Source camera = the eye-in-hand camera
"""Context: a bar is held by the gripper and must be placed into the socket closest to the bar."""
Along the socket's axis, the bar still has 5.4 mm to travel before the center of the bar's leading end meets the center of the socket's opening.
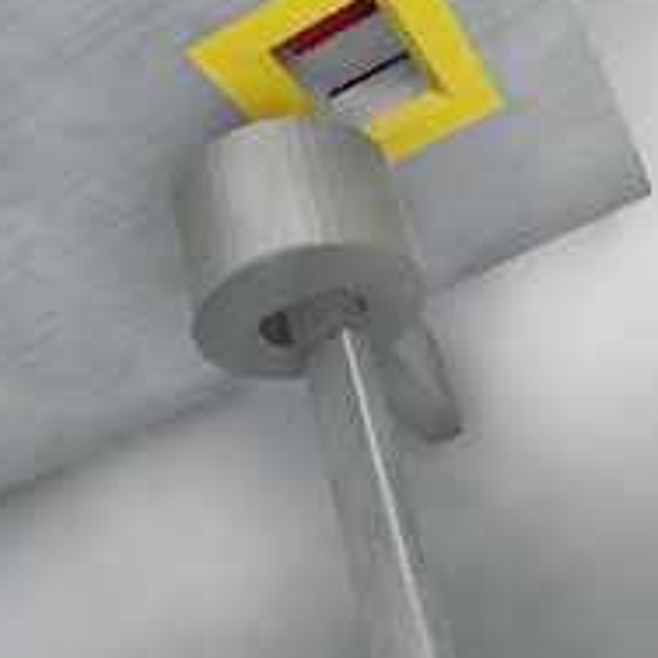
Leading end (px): (333, 347)
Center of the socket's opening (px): (311, 318)
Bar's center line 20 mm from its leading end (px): (365, 474)
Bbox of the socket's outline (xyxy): [256, 286, 366, 347]
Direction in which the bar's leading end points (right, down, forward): [-0.22, -0.80, 0.56]
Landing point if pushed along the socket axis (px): (325, 314)
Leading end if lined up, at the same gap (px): (319, 351)
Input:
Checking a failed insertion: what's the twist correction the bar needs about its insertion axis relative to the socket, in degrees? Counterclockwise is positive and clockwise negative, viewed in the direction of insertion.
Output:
-22°
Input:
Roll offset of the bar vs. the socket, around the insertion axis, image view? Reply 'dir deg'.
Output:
ccw 22
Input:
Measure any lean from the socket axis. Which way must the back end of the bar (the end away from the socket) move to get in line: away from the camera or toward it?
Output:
Away from the camera
